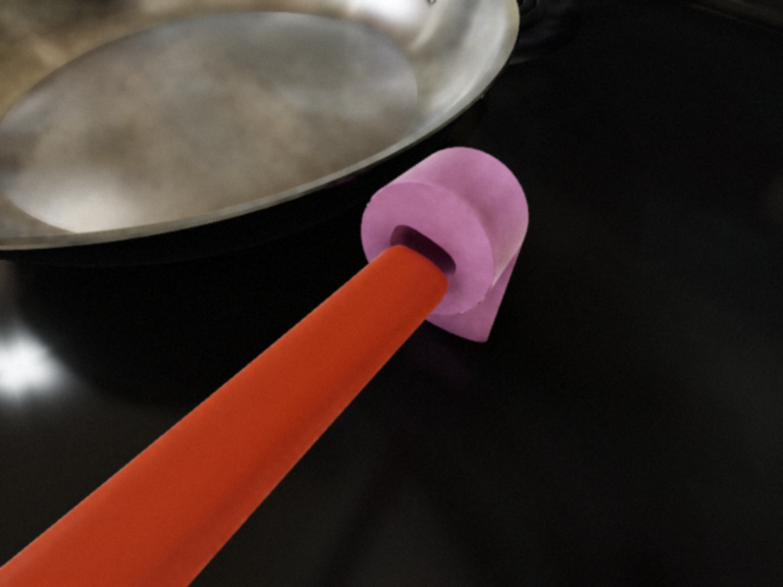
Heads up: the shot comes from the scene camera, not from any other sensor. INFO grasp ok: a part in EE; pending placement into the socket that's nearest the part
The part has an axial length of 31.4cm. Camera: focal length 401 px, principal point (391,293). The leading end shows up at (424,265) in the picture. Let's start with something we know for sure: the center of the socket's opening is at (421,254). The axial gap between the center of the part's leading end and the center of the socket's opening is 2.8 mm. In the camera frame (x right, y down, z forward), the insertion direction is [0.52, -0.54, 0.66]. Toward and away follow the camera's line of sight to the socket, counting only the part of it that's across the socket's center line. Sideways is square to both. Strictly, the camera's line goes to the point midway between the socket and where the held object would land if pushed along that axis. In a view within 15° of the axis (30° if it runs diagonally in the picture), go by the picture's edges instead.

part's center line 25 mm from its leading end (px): (363,323)
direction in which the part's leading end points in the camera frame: [0.50, -0.48, 0.72]
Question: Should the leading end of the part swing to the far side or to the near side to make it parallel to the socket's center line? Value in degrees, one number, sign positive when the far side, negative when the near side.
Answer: -4
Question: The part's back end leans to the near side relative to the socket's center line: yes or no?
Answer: yes
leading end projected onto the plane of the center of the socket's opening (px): (429,259)
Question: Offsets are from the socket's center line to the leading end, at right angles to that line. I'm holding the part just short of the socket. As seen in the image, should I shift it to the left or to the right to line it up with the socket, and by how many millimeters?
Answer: To the left, 2 mm
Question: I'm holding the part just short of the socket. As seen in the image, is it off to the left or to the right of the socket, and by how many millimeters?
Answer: To the right, 2 mm
